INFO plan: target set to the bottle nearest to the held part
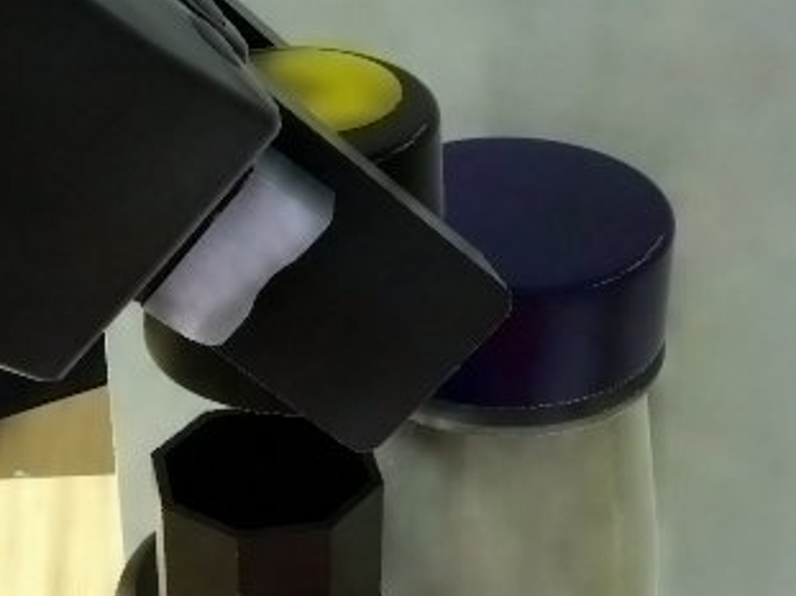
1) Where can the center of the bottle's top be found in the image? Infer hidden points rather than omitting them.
(265, 467)
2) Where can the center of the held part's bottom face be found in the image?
(294, 332)
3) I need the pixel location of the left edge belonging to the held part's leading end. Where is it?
(144, 333)
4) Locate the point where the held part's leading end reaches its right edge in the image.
(445, 331)
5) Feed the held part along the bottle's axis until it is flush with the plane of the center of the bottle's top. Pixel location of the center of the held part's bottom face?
(295, 459)
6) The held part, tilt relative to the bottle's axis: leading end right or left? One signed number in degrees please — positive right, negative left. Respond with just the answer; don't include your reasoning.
-0.8
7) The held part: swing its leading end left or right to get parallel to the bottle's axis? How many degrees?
0.8° right
